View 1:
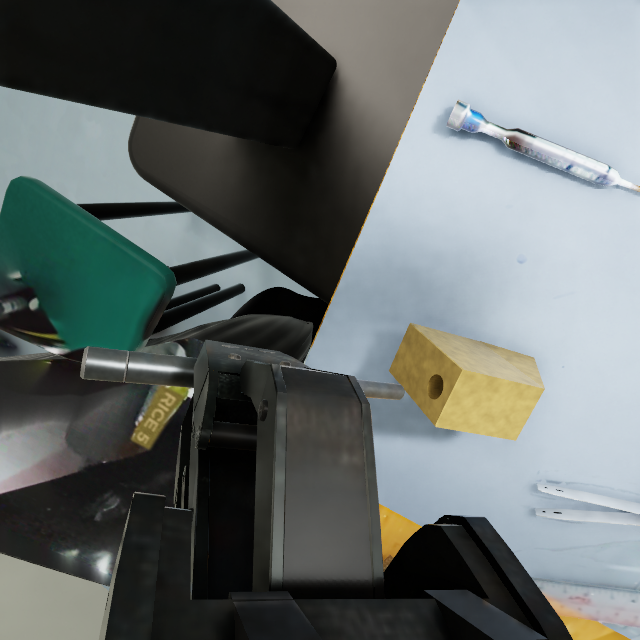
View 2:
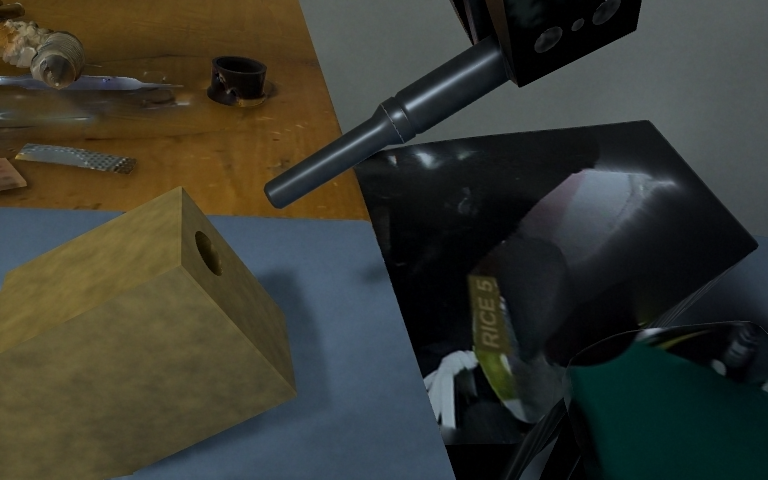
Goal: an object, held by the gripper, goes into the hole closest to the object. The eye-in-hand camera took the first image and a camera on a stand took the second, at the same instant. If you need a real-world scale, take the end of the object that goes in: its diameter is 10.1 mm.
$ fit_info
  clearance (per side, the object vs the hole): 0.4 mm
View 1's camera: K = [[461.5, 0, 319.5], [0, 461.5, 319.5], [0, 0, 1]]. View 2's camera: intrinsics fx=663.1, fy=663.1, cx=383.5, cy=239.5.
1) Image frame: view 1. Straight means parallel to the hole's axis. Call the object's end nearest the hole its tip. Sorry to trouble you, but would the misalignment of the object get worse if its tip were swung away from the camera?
Yes

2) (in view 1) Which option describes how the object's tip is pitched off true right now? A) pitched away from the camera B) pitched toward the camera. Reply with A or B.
A

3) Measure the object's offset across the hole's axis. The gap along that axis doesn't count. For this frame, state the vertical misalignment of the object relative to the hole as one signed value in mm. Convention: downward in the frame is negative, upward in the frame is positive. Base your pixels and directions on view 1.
-5.1 mm

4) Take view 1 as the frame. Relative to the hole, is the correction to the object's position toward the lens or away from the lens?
Away from the lens

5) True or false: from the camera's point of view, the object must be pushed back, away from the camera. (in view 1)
True

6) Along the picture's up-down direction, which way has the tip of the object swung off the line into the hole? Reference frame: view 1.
Upward

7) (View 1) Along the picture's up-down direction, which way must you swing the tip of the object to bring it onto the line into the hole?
Downward

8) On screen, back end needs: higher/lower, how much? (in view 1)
Higher, 5°
